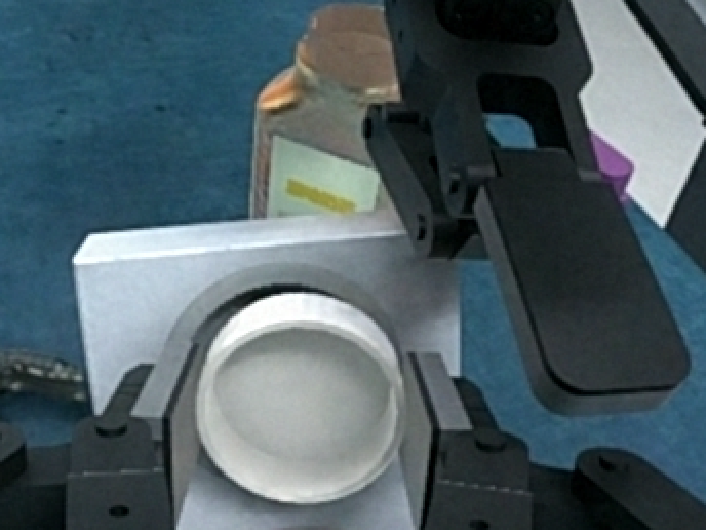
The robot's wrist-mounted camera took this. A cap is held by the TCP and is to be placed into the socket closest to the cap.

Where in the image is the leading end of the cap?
(302, 381)
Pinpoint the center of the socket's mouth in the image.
(283, 383)
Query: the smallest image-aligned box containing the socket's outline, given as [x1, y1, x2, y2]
[179, 283, 384, 473]
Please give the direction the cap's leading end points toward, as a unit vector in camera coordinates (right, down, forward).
[0.03, -0.32, 0.95]
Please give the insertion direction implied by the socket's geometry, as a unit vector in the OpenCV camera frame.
[-0.13, -0.24, 0.96]
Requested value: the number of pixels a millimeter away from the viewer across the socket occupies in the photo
4.3
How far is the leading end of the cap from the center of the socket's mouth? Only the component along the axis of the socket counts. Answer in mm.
6 mm
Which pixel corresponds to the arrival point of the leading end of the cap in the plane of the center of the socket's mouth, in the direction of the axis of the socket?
(298, 372)
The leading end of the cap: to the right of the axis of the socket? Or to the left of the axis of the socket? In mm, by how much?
right, 4 mm
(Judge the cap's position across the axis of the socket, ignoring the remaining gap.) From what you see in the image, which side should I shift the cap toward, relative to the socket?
The left
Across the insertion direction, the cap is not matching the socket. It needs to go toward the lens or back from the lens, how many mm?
Back from the lens, 1 mm.
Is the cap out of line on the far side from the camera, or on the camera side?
On the camera side, 1 mm.
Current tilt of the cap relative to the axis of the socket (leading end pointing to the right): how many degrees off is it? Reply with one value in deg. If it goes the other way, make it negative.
10
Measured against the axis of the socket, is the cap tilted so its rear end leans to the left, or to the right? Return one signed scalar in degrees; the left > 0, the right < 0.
10
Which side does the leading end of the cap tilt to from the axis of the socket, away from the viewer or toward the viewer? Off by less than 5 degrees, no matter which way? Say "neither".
neither
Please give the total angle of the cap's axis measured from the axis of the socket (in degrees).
10 degrees
